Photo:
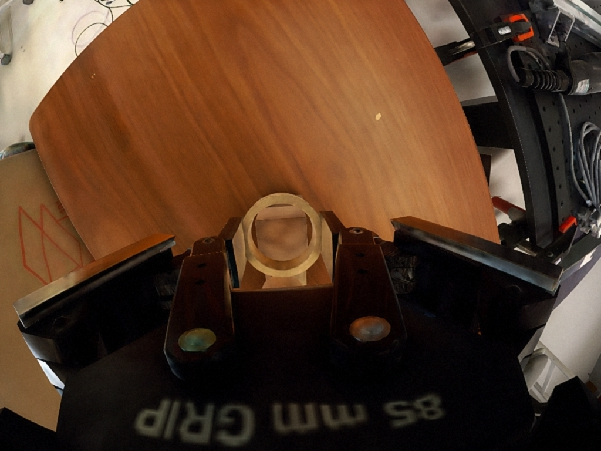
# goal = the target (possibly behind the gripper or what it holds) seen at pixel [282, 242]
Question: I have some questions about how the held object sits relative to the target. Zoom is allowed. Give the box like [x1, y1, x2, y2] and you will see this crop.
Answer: [210, 150, 370, 310]
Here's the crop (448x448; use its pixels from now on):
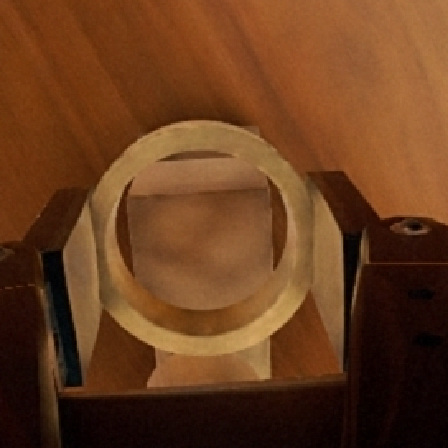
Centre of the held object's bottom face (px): [201, 227]
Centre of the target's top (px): [202, 260]
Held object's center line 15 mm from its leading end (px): [201, 245]
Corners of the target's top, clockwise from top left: [124, 196], [270, 186], [276, 319], [140, 328]
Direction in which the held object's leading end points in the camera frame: [-0.07, -0.18, 0.98]
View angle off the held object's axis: 12 deg
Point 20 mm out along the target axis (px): [201, 301]
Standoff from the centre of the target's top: 5 mm
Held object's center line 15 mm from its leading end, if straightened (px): [200, 255]
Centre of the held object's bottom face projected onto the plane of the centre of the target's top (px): [201, 218]
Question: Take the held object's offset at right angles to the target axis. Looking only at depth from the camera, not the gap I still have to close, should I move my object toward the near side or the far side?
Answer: Toward the far side.
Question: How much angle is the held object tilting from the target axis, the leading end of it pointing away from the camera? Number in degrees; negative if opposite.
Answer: +7
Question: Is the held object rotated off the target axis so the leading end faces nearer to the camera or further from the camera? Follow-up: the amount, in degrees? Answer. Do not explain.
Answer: Further, 7 deg
